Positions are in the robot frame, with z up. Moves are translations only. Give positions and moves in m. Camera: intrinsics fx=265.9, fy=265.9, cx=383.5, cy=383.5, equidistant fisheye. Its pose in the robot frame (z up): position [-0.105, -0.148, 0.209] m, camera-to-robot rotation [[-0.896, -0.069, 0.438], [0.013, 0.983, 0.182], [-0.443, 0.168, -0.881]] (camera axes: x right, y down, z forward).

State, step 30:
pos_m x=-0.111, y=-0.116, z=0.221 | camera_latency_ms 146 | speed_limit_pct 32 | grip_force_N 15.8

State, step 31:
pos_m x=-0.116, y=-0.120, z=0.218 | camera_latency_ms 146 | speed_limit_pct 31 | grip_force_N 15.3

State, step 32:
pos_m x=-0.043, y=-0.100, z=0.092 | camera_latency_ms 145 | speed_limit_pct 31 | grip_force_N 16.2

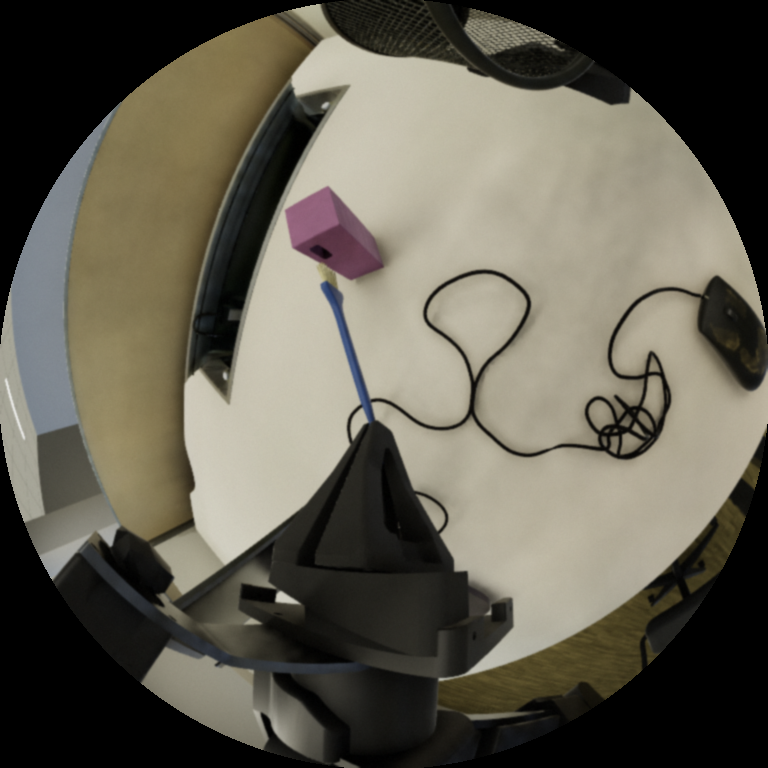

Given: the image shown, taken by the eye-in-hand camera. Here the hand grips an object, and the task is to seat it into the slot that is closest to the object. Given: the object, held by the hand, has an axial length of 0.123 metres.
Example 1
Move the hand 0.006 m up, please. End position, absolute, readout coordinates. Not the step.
x=-0.043, y=-0.100, z=0.098
